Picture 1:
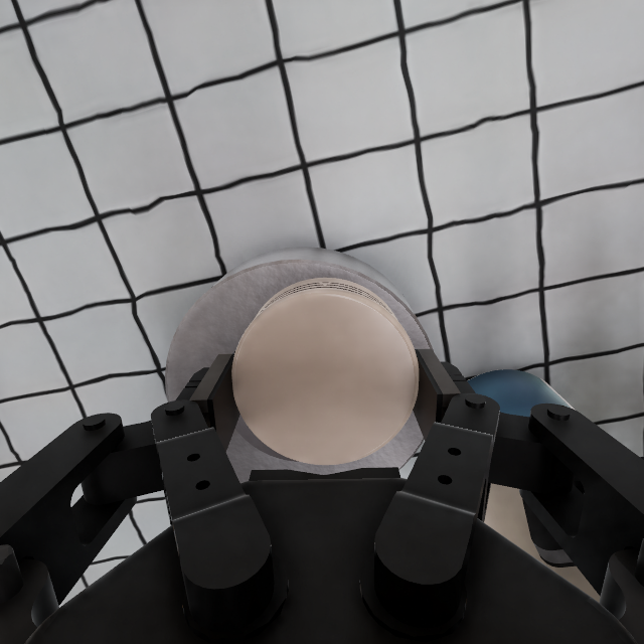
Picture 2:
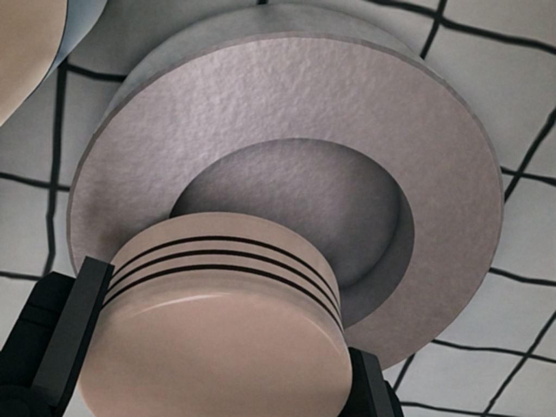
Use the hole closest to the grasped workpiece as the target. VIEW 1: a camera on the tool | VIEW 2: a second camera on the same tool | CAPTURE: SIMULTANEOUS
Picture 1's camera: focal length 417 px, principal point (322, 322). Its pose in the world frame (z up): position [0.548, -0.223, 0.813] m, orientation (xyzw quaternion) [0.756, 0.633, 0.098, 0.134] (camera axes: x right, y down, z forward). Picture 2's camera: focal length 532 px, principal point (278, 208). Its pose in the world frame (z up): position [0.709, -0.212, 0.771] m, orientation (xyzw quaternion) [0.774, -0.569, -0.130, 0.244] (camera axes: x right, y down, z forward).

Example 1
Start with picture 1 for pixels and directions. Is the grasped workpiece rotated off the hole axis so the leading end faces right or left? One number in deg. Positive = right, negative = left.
-0.1
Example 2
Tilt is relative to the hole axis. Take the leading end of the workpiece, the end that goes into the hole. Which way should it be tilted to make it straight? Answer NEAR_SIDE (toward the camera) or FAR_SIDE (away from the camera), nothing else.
NEAR_SIDE
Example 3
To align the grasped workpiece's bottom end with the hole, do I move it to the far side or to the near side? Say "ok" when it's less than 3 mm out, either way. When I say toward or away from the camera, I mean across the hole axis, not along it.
far side
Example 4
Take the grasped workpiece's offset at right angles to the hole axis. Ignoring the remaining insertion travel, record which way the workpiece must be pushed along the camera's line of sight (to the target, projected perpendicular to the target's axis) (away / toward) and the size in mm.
Away, 21.2 mm
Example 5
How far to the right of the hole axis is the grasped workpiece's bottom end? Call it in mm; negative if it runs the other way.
8.4
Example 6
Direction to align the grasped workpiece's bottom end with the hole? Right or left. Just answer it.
left
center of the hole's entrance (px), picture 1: (301, 395)
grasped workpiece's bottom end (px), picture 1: (325, 356)
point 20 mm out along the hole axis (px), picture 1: (297, 421)
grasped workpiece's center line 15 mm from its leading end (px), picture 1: (325, 370)
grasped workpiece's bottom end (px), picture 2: (222, 306)
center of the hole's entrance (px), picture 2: (290, 253)
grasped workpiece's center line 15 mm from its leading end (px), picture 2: (218, 350)
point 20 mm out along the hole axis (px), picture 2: (298, 303)
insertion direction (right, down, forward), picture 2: [-0.08, -0.53, 0.85]
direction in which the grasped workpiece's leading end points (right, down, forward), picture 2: [-0.03, -0.58, 0.81]
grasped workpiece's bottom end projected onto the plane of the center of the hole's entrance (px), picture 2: (222, 293)
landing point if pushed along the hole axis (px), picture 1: (325, 351)
